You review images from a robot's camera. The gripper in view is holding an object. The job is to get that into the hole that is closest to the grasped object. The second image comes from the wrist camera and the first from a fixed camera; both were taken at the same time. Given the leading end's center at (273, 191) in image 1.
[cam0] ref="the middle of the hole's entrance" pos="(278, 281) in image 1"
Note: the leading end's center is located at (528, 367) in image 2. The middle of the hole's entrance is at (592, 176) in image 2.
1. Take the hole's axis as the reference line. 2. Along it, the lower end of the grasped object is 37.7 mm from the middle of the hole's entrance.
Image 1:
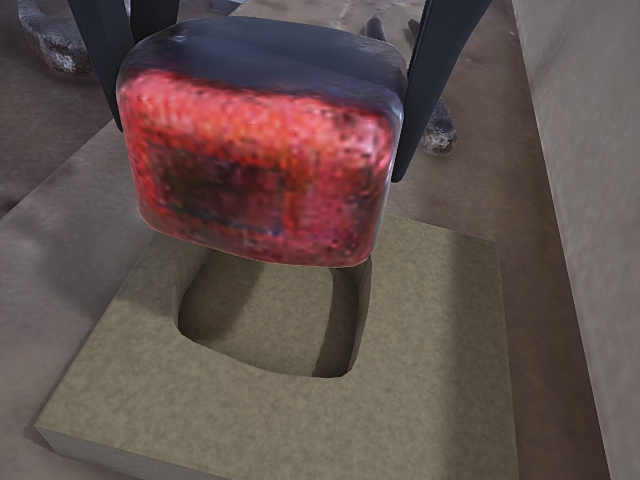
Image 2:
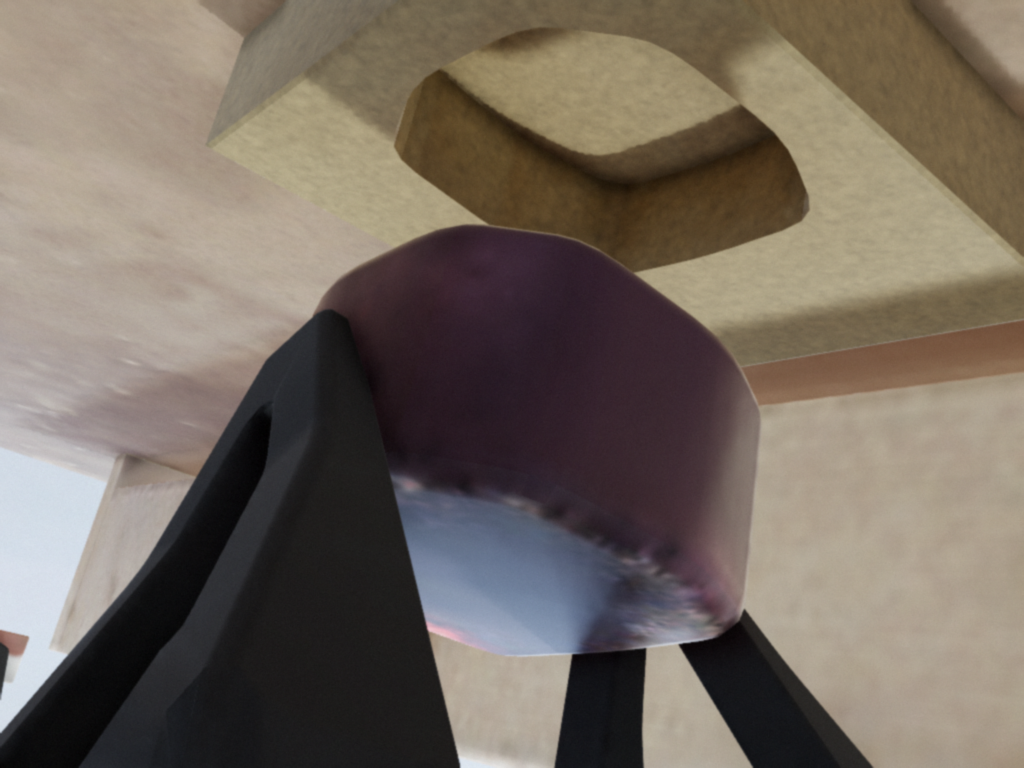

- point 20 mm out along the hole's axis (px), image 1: (284, 242)
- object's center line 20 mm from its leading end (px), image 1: (274, 122)
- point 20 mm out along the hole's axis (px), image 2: (569, 281)
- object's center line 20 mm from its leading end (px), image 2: (501, 485)
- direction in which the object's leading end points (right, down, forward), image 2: [0.20, -0.85, 0.48]
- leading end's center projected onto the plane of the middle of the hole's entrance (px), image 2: (575, 158)
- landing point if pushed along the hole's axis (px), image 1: (264, 274)
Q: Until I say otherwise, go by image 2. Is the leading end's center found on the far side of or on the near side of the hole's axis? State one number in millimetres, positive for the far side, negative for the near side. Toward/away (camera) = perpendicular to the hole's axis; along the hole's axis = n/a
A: -4.5
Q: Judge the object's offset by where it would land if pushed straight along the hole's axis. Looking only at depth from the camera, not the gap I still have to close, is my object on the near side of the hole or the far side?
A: It's on the near side.
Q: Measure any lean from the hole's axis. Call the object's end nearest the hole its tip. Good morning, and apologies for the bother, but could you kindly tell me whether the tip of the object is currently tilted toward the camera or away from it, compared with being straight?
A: Away
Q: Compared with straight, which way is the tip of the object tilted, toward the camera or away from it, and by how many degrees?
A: Away from the camera, 10°
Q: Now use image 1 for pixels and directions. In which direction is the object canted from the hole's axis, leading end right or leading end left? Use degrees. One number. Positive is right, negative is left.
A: +4
